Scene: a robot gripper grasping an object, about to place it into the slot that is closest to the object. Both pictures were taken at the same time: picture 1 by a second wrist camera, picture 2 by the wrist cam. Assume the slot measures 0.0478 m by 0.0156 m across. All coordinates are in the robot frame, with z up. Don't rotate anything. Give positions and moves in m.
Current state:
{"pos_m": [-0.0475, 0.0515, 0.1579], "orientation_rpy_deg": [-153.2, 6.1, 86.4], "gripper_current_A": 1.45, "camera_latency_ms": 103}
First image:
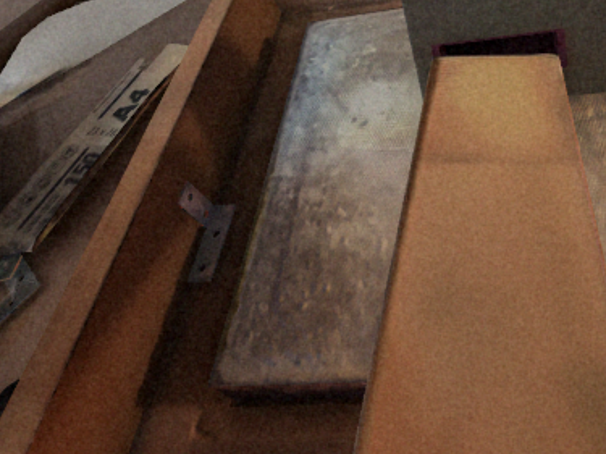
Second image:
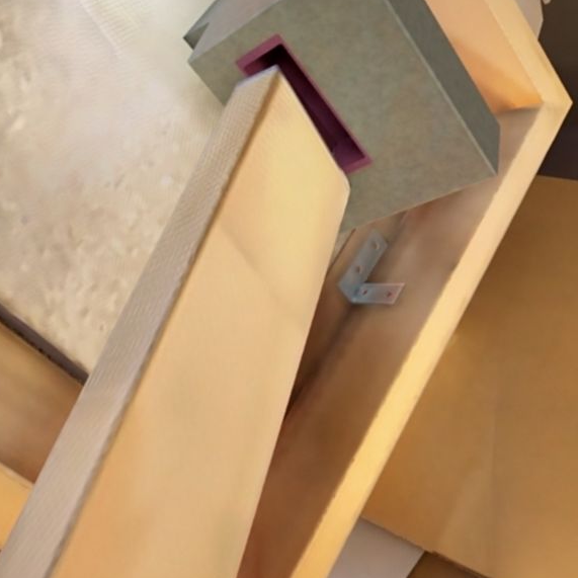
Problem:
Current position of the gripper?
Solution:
[-0.0475, 0.0515, 0.1579]
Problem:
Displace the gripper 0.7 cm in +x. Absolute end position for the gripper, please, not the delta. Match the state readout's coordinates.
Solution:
[-0.0405, 0.0515, 0.1579]
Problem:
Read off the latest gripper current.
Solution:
1.45 A
